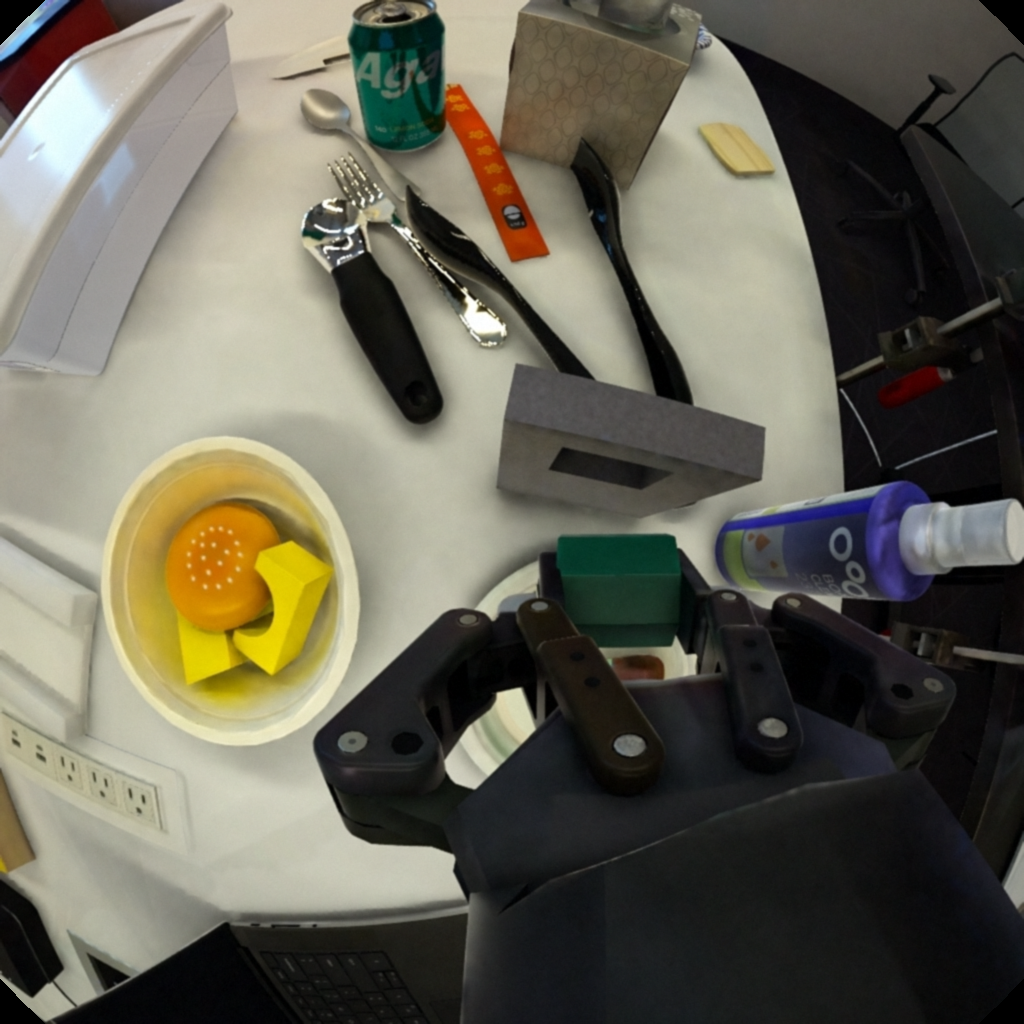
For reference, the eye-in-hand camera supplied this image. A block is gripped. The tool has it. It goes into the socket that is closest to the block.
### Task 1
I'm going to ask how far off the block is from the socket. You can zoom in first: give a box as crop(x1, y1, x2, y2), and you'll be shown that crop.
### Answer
crop(490, 350, 850, 710)
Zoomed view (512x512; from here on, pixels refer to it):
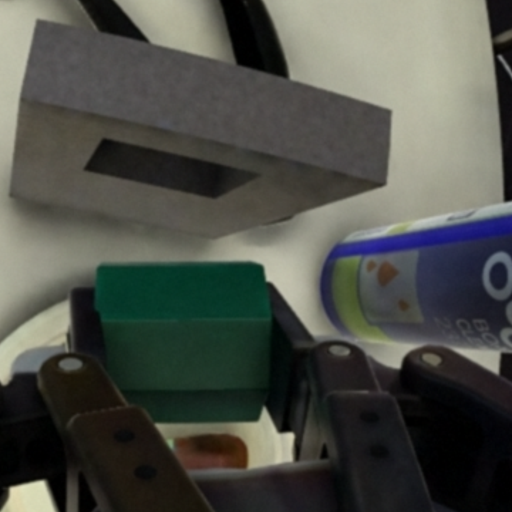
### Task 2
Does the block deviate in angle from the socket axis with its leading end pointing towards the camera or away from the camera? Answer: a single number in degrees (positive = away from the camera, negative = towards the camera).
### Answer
-9
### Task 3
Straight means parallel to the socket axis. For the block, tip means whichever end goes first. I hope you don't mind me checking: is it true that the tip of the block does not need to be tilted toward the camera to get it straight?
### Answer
Yes
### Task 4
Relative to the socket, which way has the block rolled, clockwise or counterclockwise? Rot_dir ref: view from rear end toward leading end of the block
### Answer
Counterclockwise
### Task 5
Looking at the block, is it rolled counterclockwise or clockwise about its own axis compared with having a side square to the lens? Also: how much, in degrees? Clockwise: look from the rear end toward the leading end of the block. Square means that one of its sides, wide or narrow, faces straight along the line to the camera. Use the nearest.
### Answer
4 deg clockwise
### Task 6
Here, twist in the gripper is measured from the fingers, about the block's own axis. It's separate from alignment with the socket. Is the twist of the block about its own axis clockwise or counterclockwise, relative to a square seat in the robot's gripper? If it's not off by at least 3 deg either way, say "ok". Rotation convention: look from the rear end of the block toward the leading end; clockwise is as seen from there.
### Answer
Counterclockwise
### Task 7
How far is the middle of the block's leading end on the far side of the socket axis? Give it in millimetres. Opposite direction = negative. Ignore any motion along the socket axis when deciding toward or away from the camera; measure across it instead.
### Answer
-10
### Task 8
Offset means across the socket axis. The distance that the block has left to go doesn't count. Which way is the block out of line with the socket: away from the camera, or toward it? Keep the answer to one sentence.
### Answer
It is out of line toward the camera.
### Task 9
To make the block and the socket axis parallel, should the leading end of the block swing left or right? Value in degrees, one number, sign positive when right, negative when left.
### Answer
10
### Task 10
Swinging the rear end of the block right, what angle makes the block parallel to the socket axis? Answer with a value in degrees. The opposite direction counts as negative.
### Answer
-10
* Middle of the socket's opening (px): [165, 171]
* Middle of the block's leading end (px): [178, 263]
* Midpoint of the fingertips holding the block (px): [168, 318]
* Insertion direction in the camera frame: [0.19, -0.97, 0.12]
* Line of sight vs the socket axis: 76 deg
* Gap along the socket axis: 25 mm
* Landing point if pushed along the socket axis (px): [194, 167]
